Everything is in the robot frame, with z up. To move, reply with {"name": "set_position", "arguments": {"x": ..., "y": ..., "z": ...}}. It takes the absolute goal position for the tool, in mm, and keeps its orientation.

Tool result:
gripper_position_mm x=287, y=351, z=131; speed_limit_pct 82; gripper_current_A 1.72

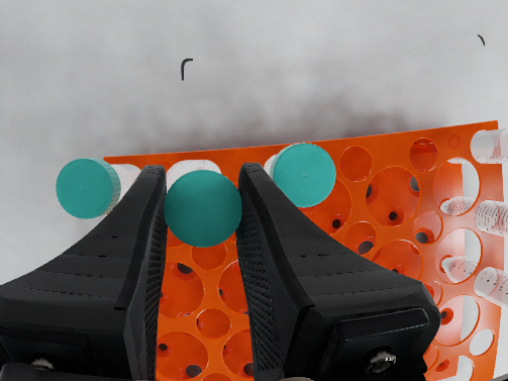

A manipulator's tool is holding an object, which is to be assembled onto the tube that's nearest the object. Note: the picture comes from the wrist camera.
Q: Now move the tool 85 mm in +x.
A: {"name": "set_position", "arguments": {"x": 372, "y": 351, "z": 131}}
